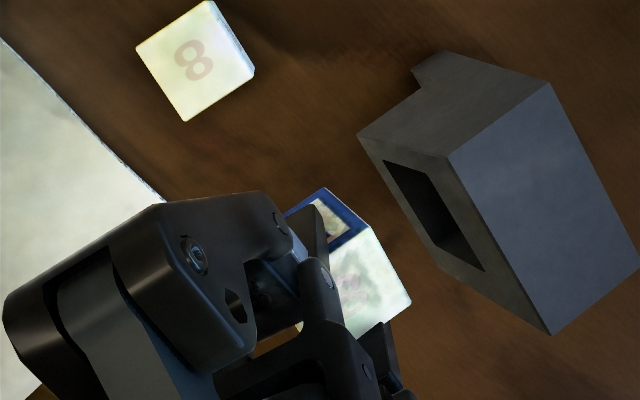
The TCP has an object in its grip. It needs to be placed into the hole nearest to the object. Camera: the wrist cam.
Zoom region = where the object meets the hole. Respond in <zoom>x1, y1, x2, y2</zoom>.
<zoom>280, 100, 540, 360</zoom>
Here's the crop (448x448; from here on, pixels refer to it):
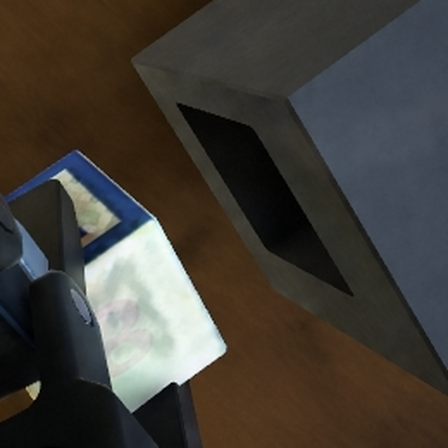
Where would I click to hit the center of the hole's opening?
(260, 194)
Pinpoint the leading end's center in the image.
(151, 246)
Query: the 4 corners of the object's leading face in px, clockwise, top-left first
(75, 145), (157, 216), (231, 351), (146, 270)
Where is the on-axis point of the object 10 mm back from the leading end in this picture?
(102, 281)
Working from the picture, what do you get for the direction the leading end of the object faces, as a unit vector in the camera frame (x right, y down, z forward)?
[0.81, -0.57, 0.13]
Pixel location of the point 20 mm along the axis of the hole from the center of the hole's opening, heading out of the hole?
(168, 262)
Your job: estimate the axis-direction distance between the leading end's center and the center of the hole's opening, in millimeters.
22 mm
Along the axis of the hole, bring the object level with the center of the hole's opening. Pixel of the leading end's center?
(257, 168)
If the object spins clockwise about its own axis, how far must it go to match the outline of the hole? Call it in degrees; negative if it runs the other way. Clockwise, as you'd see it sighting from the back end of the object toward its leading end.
-14
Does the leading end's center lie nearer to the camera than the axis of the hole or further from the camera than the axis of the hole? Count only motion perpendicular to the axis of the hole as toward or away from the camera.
nearer
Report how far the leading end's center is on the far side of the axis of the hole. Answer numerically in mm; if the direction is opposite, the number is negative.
-10
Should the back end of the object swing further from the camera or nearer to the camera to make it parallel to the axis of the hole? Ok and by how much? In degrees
further, 1°
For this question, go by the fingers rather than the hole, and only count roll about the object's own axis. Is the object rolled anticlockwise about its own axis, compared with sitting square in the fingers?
no
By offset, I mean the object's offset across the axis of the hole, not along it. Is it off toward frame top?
Yes
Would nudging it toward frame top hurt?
Yes
